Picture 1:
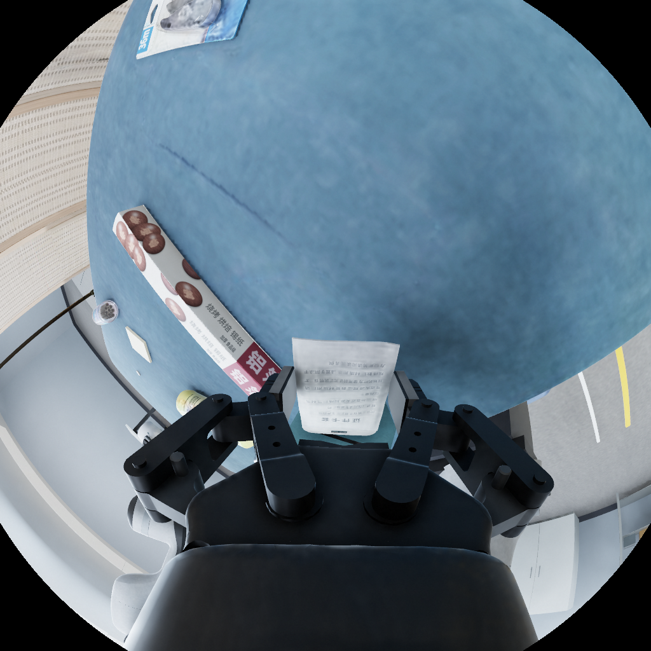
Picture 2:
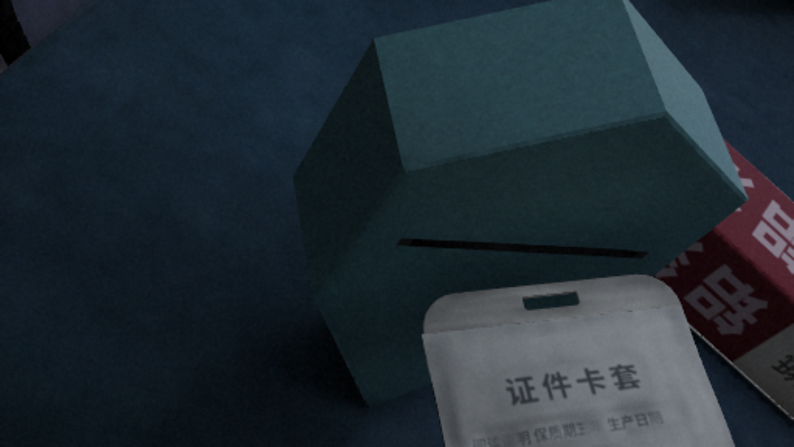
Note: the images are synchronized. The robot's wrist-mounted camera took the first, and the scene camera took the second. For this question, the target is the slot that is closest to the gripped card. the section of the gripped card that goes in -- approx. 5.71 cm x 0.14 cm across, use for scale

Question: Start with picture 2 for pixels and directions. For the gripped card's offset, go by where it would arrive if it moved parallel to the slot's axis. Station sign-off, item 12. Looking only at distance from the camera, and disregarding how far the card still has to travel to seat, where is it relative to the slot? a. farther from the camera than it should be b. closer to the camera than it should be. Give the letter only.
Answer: b
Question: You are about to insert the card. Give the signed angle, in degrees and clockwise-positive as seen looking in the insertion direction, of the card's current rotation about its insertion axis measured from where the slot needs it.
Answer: -18°
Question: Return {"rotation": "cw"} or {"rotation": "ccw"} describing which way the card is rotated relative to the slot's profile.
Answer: {"rotation": "ccw"}
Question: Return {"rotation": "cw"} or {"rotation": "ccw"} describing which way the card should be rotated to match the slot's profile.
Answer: {"rotation": "cw"}
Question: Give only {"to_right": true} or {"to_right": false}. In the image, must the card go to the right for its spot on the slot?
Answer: {"to_right": false}
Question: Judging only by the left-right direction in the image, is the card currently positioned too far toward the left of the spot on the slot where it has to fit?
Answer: No
